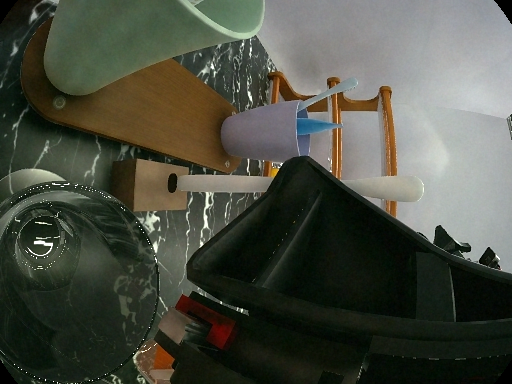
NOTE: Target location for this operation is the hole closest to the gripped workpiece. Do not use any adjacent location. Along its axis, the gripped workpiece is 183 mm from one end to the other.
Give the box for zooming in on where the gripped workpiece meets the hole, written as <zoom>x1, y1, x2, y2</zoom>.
<zoom>130, 140, 230, 240</zoom>
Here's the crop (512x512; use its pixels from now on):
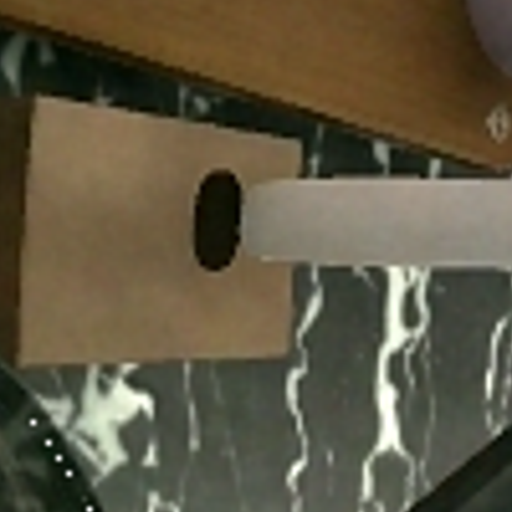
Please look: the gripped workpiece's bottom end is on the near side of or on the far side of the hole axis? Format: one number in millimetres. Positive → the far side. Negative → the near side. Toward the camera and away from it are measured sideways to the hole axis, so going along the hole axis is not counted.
6.7
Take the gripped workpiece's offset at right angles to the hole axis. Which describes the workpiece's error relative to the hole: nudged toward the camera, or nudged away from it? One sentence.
It's nudged away from the camera.
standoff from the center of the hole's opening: 0.3 mm
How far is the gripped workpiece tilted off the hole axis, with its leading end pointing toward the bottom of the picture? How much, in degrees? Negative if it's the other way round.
0.9
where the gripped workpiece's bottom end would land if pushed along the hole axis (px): x=245, y=220
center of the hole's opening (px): x=217, y=220
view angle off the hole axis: 41.7°
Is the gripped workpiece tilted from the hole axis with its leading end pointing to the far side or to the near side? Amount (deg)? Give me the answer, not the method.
far side, 11.6°
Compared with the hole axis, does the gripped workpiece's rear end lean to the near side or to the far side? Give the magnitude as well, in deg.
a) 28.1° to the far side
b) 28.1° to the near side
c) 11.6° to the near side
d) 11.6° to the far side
c
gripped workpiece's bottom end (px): x=246, y=220
